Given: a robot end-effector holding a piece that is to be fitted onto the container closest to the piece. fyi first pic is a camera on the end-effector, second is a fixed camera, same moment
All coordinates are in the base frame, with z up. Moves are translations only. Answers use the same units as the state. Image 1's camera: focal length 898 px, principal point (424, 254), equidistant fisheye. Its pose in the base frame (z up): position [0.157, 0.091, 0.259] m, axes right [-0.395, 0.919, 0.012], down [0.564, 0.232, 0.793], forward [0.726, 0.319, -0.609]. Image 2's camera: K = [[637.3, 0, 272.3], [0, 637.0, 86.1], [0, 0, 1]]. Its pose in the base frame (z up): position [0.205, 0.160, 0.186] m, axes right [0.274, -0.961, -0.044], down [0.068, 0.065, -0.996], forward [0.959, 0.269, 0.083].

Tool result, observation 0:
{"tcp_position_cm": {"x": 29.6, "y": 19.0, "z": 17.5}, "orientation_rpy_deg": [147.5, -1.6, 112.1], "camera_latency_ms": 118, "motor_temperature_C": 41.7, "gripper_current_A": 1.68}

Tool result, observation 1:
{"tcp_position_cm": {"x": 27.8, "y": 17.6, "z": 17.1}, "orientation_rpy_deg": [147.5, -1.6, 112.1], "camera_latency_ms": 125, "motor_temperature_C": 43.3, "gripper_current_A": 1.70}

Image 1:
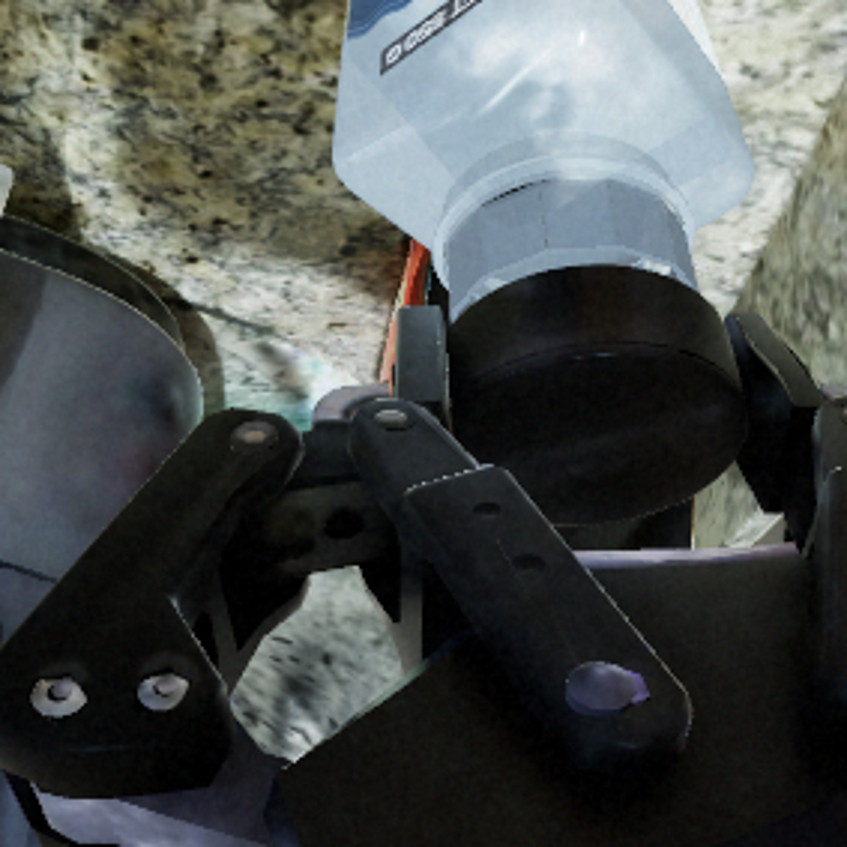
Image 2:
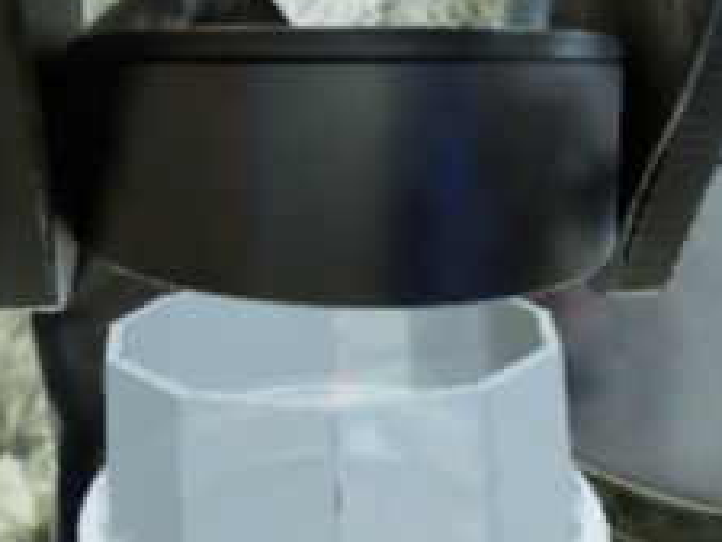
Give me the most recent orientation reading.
[147.5, -1.6, 112.1]

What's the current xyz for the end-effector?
{"x": 27.8, "y": 17.6, "z": 17.1}

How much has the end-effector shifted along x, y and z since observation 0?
{"x": -1.8, "y": -1.4, "z": -0.4}
